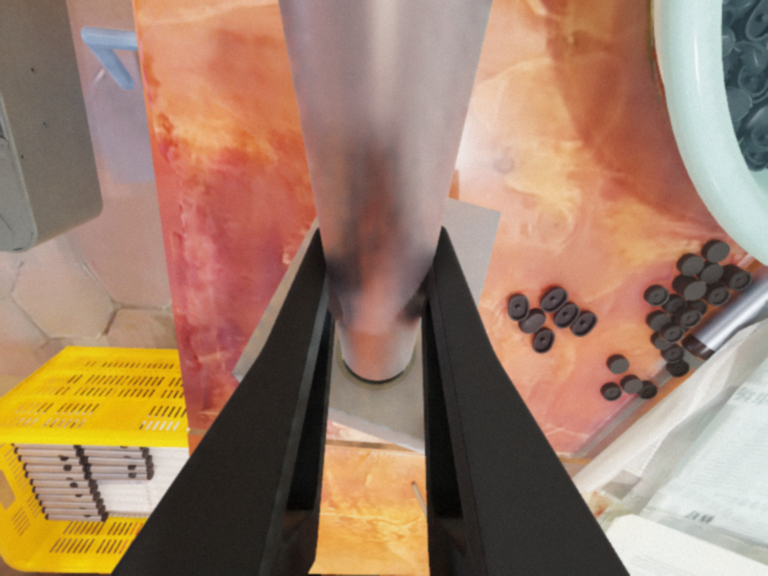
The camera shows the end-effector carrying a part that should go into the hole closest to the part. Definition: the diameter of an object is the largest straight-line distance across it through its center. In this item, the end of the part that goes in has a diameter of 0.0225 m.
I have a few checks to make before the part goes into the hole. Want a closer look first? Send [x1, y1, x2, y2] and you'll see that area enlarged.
[210, 190, 530, 510]
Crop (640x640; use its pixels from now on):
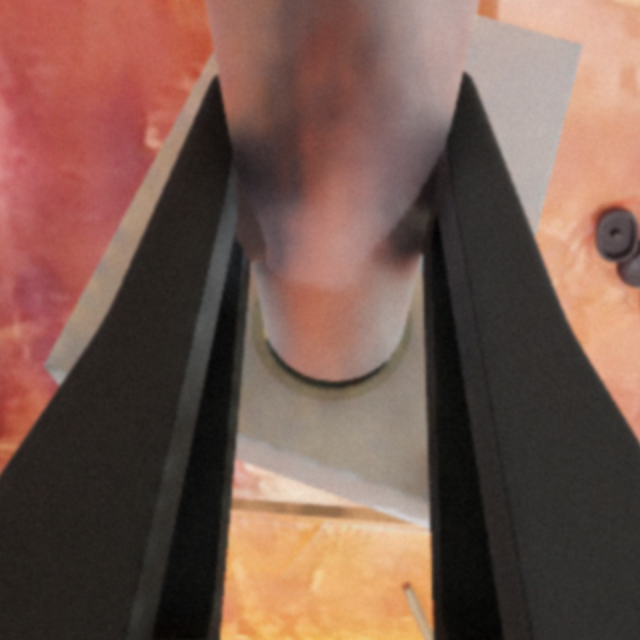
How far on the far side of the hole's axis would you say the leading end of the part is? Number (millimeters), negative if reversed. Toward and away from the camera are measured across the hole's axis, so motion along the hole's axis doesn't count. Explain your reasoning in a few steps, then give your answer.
Leading end at (334, 311), hole at (331, 321)
Gap along the axis ≈ 24.7 mm
Pushed straight in, it lands at (330, 361)
Its miss has a component of 39.6 px towards the camera
Scale that way ≈ 5.14 px/mm
Offset = 39.6 / 5.14 = 7.7 mm
=> -7.7
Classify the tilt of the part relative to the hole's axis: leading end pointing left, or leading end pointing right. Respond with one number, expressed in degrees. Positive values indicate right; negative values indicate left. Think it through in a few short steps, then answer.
Leading end at (334, 311)
50 mm back along its center line: (338, 134)
If it were straight, that would be at (350, 135)
The difference has a component of 12.1 px left
At about 9.45 px/mm, that's 12.1 / 9.45 = 1.3 mm
Its tail end leans asin(1.3 / 50) = 1° that way, so its leading end points right
=> +1
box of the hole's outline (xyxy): [263, 259, 399, 388]
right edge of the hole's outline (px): (400, 327)
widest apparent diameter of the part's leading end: 143 px
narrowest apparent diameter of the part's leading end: 133 px
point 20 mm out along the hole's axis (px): (335, 278)
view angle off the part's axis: 22°
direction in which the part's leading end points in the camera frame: [-0.02, 0.49, 0.87]
